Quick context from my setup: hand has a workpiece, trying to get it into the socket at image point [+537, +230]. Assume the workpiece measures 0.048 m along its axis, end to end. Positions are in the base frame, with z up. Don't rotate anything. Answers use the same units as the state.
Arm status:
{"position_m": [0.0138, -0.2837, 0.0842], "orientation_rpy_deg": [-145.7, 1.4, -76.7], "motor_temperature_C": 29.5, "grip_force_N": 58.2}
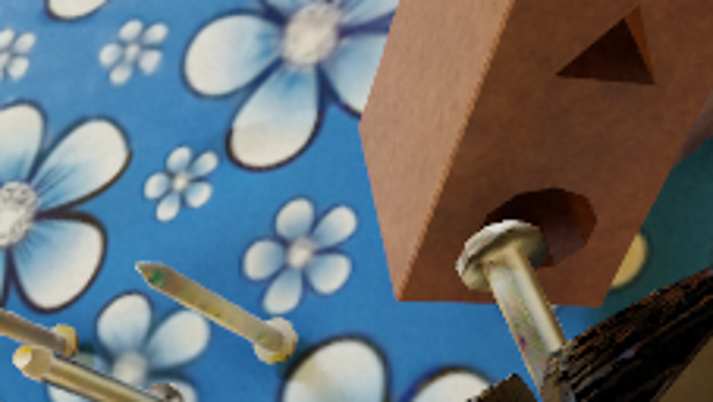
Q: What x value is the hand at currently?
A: 0.0138
